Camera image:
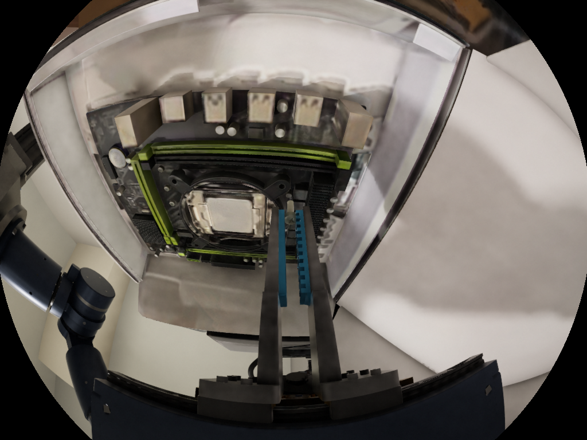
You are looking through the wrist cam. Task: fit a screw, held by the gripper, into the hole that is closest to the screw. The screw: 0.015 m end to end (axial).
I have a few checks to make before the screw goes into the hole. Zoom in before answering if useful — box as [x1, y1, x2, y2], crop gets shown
[240, 150, 340, 250]
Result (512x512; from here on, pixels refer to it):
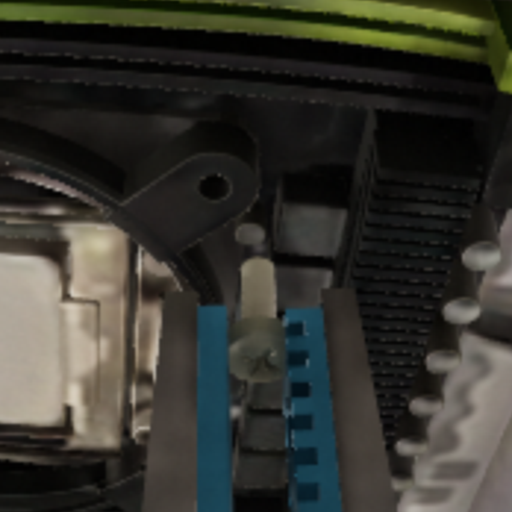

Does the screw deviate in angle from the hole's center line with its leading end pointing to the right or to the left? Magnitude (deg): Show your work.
Leading end at (257, 267)
10 mm back along its center line: (259, 327)
If it were straight, that would be at (258, 328)
The difference has a component of 0.7 px to the right
At about 8.96 px/mm, that's 0.7 / 8.96 = 0.1 mm
Its tail end leans asin(0.1 / 10) = 1° that way, so its leading end points to the left
Answer: Left, 1°

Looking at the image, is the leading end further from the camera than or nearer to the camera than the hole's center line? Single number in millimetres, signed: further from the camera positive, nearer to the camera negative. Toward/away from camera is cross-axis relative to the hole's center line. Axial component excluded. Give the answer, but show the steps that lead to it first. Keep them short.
Leading end at (257, 267), hole at (214, 188)
Gap along the axis ≈ 17.8 mm
Pushed straight in, it lands at (255, 174)
Its miss has a component of 13.2 px nearer to the camera
Scale that way ≈ 5.97 px/mm
Offset = 13.2 / 5.97 = 2.2 mm
Answer: -2.2

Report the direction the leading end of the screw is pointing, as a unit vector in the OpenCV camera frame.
[-0.03, -0.74, 0.68]
